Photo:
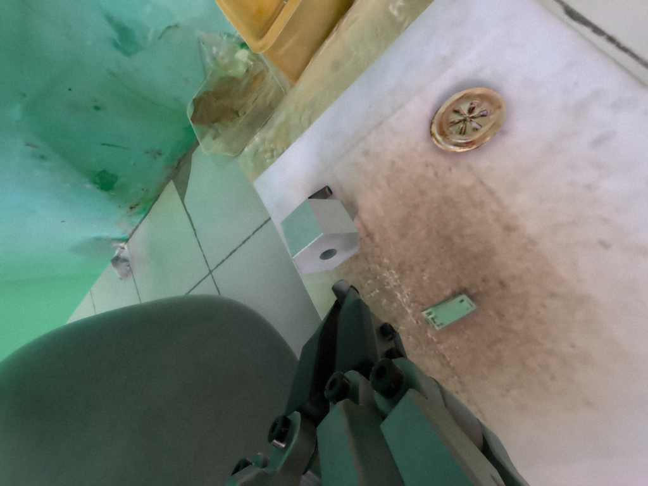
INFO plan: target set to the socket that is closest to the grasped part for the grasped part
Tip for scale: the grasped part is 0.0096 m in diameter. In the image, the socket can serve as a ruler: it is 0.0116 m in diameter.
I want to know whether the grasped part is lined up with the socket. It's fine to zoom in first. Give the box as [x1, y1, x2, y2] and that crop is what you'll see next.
[280, 230, 380, 330]
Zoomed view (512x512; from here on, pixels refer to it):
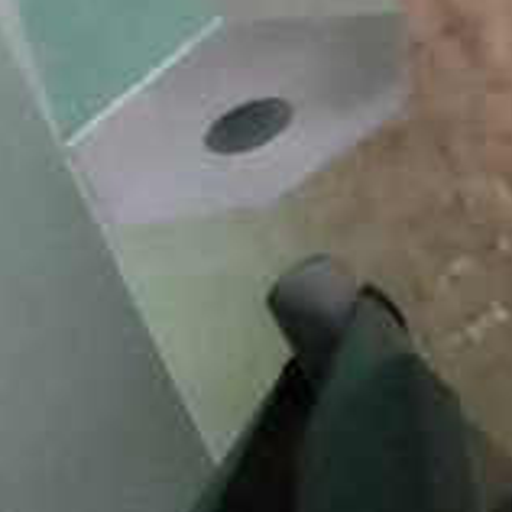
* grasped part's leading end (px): [302, 280]
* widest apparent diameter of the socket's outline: 97 px
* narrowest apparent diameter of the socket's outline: 45 px
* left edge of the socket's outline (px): [205, 147]
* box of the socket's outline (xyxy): [204, 97, 294, 155]
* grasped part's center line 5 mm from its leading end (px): [327, 319]
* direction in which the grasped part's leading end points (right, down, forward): [-0.47, -0.68, 0.56]
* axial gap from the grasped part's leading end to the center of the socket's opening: 20.7 mm
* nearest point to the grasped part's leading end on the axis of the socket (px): [320, 280]
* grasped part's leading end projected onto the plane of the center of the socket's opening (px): [232, 124]
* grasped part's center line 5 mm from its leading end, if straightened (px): [321, 323]
